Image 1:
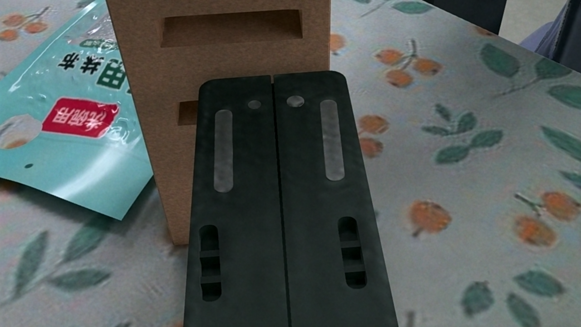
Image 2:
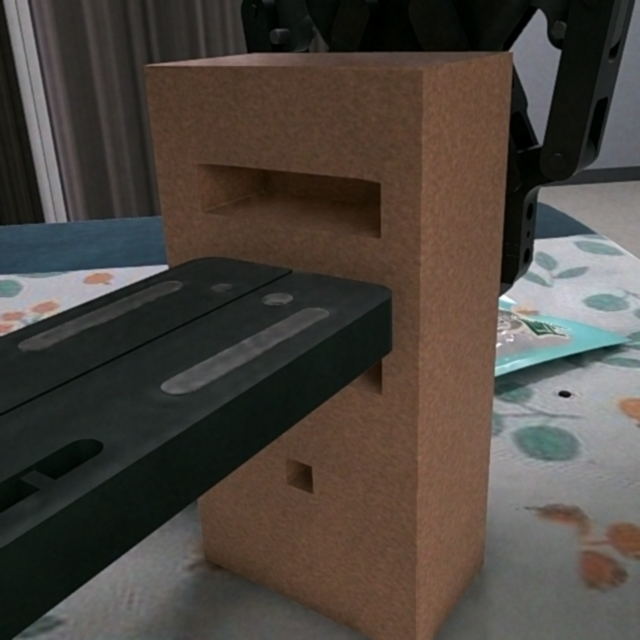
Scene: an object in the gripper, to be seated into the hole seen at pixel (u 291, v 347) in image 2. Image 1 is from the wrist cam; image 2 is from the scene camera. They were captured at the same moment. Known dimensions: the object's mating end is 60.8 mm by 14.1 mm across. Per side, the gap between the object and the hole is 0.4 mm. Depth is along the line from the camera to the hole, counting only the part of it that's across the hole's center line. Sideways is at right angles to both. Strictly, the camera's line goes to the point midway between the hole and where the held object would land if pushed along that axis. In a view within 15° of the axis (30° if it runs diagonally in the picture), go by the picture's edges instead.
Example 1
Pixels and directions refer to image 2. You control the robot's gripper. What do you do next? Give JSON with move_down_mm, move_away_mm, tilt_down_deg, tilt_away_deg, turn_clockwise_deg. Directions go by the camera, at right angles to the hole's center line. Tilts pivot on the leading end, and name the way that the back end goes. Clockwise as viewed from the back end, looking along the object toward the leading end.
{"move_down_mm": 11.6, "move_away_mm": 27.9, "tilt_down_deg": 0, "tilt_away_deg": 0, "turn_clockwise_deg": 1}
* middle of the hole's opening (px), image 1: [239, 109]
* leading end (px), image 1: [272, 87]
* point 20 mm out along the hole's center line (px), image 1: [240, 138]
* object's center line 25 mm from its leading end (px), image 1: [275, 126]
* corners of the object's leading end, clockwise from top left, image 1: [206, 79], [337, 69], [337, 95], [210, 104]
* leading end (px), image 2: [297, 295]
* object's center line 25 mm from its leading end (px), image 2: [232, 330]
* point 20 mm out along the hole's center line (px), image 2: [248, 374]
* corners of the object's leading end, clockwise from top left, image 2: [213, 255], [393, 286], [393, 340], [218, 302]
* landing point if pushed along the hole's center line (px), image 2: [335, 275]
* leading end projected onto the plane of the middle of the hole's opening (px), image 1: [271, 63]

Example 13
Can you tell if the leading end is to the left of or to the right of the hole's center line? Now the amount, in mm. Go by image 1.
15.3 mm right

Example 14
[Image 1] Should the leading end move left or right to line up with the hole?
left
